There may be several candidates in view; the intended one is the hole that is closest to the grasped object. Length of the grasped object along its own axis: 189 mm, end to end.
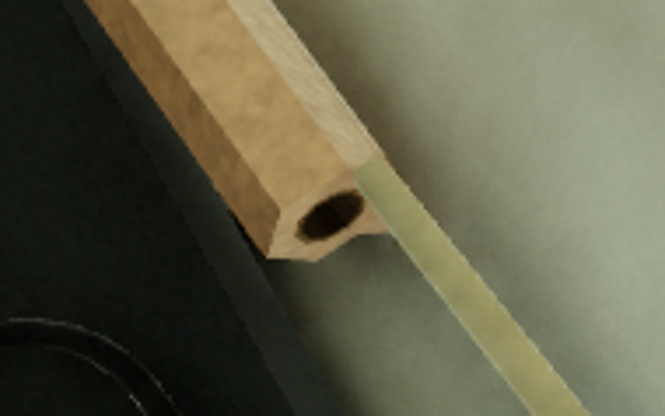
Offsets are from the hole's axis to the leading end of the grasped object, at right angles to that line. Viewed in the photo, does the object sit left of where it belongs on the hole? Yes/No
No
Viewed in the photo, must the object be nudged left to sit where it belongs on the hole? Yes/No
Yes
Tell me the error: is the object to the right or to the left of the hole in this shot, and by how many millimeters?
To the right, 6.2 millimeters
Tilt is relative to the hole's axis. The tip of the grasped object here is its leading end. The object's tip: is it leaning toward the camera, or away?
away
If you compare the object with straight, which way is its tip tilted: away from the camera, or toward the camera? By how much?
Away from the camera, 5.7 degrees
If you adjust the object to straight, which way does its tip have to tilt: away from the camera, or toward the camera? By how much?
Toward the camera, 5.7 degrees
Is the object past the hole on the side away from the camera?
No
